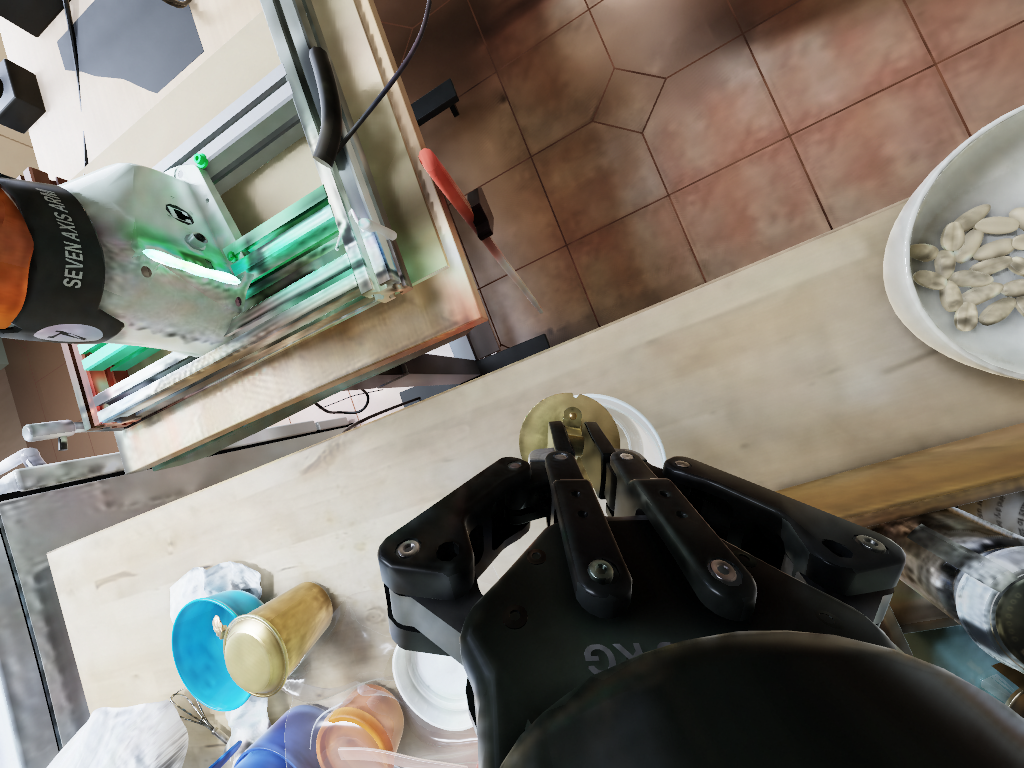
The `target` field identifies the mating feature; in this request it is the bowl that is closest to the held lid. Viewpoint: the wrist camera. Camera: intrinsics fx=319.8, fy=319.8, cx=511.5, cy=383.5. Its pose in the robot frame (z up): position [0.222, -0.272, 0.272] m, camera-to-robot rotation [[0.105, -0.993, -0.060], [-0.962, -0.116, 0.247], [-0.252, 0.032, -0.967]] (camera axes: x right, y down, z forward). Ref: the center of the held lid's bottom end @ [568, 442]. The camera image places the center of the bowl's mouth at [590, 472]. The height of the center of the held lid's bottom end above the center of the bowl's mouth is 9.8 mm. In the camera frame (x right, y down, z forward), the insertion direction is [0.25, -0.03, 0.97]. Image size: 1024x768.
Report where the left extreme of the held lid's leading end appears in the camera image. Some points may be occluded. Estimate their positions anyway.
[519, 440]
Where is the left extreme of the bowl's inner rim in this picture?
[524, 467]
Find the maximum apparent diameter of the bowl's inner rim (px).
141 px
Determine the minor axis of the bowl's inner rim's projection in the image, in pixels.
130 px
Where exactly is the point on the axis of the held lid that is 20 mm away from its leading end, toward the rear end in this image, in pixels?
[571, 445]
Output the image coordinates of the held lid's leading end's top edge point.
[568, 392]
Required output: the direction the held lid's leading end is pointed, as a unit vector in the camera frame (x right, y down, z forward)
[0.10, 0.10, 0.99]
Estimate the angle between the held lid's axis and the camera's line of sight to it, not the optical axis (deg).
6.0°
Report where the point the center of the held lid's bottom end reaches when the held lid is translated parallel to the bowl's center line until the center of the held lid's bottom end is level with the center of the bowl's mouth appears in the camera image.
[569, 438]
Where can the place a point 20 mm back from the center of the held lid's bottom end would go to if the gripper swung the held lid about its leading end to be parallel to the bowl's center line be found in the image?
[565, 449]
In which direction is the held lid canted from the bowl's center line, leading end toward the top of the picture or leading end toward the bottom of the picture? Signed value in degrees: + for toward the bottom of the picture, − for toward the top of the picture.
7.5
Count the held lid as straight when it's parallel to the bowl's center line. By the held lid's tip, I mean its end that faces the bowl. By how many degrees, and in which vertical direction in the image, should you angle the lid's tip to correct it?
7.5° up
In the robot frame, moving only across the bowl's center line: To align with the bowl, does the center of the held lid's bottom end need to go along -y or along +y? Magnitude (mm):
-y, 14.8 mm
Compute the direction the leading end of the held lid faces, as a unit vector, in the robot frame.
[-0.15, 0.13, -0.98]
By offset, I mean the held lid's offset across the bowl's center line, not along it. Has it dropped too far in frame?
No
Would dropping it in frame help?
Yes
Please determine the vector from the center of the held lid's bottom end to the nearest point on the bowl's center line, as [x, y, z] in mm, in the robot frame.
[-18.8, -14.8, 0.0]
